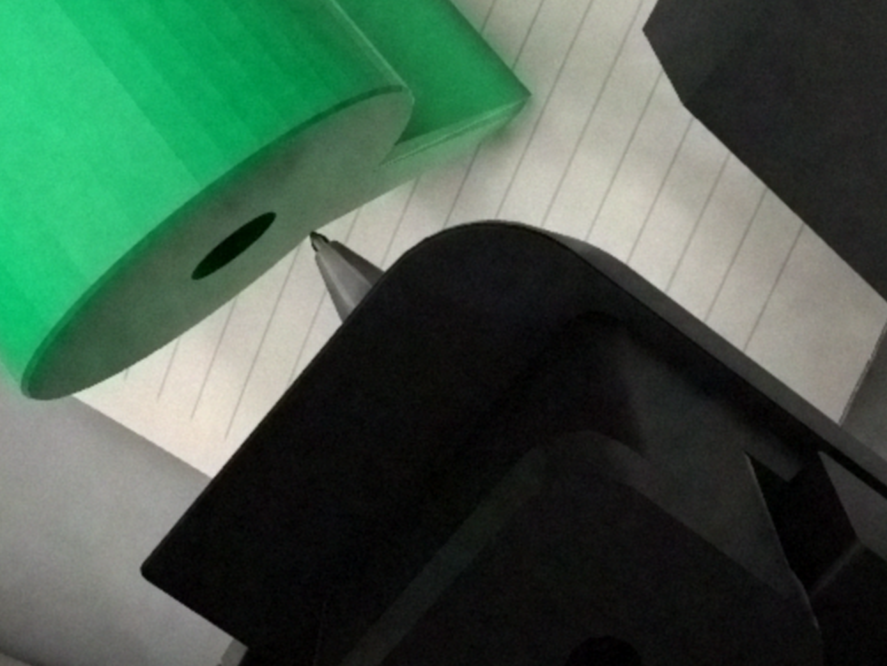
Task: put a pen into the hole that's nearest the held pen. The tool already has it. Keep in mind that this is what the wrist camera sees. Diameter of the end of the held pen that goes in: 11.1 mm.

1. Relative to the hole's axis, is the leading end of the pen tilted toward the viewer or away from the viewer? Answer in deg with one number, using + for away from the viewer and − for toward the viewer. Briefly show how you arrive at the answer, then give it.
If it were straight, the pen would be seen about 80° from end-on
It's seen about 65° from end-on
Its back end leans 80 - 65 = 15° toward the viewer, so its leading end points away from the viewer
Final answer: 15

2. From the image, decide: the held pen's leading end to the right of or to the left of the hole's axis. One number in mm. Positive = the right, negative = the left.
7.9
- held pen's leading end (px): (311, 233)
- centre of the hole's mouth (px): (234, 245)
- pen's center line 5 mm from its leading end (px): (336, 262)
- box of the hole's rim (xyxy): [191, 212, 276, 279]
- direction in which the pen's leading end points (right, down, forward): [-0.65, -0.62, 0.44]
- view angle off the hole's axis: 78°
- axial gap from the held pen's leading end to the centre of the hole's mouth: 4.7 mm
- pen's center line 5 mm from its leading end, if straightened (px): (337, 265)
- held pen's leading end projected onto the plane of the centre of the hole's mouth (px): (287, 203)
